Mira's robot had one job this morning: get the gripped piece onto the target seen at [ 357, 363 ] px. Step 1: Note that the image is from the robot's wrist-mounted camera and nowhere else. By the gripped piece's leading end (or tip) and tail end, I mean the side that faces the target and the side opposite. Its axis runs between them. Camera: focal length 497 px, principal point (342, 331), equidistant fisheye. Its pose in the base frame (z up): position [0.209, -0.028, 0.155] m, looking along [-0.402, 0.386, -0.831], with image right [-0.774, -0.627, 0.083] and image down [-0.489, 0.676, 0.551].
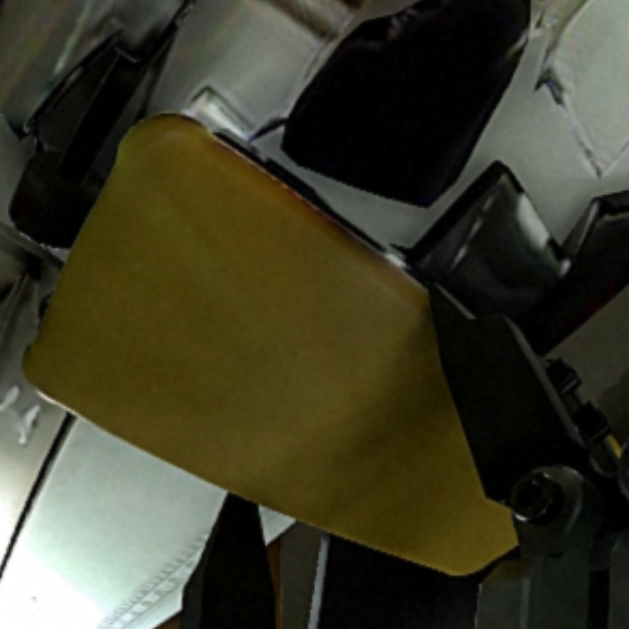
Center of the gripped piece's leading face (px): (364, 416)
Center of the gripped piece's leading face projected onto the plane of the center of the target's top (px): (352, 346)
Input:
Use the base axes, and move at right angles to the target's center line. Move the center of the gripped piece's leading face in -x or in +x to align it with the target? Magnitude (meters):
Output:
-x, 0.0057 m
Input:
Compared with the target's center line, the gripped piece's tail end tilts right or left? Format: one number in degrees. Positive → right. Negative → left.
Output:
-1
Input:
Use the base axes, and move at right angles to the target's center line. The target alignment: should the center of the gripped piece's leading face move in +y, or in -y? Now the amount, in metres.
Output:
+y, 0.0040 m
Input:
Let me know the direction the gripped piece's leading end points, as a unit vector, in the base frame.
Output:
[-0.01, -0.01, -1.00]
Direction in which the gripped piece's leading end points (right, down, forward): [-0.07, -0.55, 0.83]
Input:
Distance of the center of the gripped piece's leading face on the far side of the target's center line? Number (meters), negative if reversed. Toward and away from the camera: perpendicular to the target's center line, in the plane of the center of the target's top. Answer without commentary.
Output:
-0.0069
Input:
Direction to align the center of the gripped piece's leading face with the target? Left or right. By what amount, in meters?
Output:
Right, 0.0009 m
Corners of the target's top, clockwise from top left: (204, 119), (572, 396), (444, 500), (87, 316)
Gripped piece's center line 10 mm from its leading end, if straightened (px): (368, 444)
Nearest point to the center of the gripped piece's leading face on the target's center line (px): (370, 434)
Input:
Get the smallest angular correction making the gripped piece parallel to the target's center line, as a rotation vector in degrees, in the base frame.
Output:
[0, 0, 0]
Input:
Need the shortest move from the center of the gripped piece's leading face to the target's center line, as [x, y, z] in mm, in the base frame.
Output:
[-5.7, 4.0, 0.0]
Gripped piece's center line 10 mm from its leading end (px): (368, 444)
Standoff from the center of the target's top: 0.0323 m
